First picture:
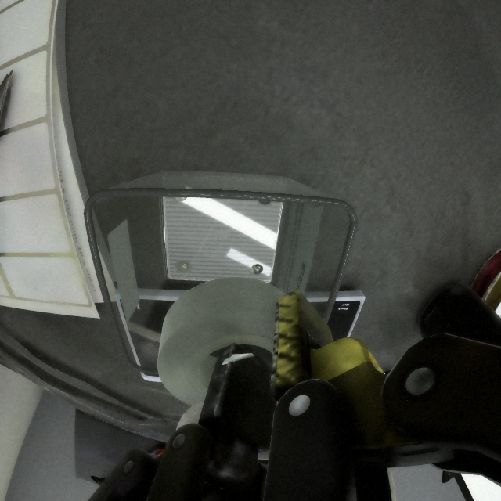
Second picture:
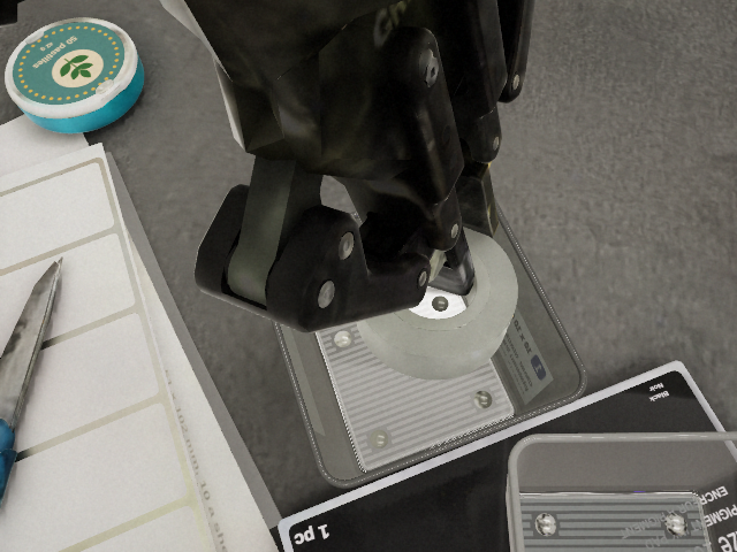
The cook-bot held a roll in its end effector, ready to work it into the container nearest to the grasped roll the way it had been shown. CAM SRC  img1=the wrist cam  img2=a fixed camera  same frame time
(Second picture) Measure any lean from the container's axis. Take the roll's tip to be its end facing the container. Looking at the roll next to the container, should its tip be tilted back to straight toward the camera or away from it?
Its tip should be tilted back away from the camera.
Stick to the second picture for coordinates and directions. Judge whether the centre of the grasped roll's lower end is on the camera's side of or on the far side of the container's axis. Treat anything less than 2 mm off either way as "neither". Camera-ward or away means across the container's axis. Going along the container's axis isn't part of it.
neither
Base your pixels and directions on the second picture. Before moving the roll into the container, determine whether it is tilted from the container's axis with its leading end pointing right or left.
Left
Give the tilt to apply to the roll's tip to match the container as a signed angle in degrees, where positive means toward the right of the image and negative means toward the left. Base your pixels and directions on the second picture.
+3°
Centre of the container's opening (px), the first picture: (217, 312)
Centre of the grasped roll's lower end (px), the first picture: (231, 335)
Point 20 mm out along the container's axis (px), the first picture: (215, 350)
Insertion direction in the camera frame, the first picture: [-0.07, -0.48, 0.87]
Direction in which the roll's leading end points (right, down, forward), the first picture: [-0.17, -0.40, 0.90]
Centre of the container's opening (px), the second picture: (411, 314)
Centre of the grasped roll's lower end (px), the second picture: (430, 308)
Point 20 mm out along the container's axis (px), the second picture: (411, 293)
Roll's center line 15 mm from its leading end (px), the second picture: (434, 287)
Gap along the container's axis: 9 mm
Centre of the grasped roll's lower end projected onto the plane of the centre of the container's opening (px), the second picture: (430, 318)
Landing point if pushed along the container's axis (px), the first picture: (231, 319)
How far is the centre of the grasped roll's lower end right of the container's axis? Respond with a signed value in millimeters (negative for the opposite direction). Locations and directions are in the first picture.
+6
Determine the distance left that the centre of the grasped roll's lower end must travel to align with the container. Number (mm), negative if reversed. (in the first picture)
+6
